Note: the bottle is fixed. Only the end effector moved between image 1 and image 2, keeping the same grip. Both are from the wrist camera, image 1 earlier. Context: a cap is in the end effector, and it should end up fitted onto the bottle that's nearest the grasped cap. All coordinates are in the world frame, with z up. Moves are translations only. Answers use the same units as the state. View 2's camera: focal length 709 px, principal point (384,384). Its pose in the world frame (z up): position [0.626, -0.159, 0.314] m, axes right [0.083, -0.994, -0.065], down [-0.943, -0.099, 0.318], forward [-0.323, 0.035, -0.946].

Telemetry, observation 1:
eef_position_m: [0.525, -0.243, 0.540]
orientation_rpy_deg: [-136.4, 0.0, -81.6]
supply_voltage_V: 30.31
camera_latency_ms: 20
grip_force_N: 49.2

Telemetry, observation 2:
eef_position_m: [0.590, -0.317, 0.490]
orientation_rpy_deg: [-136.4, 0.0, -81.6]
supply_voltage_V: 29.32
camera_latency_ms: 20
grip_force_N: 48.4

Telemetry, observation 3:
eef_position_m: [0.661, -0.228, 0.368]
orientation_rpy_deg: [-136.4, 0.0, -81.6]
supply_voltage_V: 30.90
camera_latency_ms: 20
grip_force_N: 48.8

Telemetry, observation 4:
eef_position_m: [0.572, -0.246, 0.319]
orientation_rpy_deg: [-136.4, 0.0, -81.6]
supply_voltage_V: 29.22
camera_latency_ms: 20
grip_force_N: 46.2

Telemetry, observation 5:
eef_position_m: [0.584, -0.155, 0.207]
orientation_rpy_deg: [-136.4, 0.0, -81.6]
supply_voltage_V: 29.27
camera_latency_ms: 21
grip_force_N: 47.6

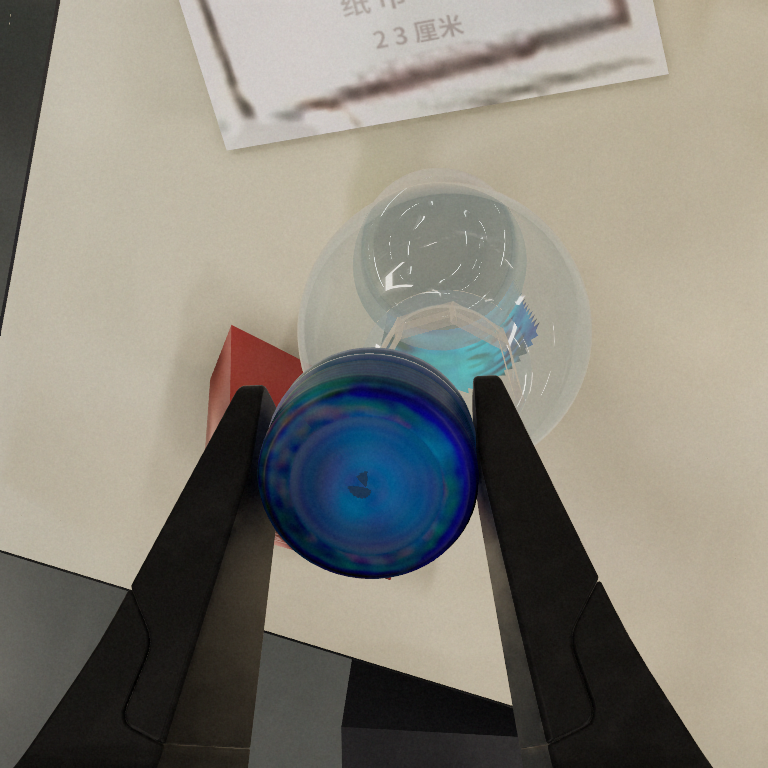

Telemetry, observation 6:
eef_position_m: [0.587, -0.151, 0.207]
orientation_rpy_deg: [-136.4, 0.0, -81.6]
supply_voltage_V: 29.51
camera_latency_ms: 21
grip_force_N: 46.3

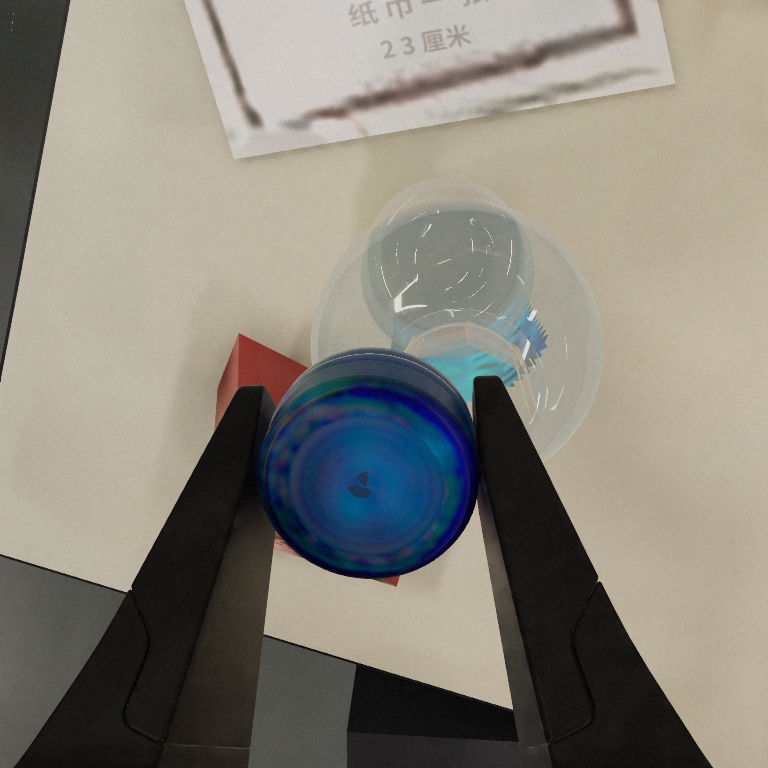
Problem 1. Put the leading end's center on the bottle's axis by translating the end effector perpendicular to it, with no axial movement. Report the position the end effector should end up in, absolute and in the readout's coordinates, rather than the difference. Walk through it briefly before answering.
Now at [0.587, -0.151, 0.207]
Move by [0.002, -0.014, 0.000]
x: 0.587 + 0.002 = 0.589
y: -0.151 - 0.014 = -0.165
z: 0.207 + 0.000 = 0.207
Answer: [0.589, -0.165, 0.207]
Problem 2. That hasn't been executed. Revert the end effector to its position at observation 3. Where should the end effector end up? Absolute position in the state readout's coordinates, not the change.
[0.661, -0.228, 0.368]
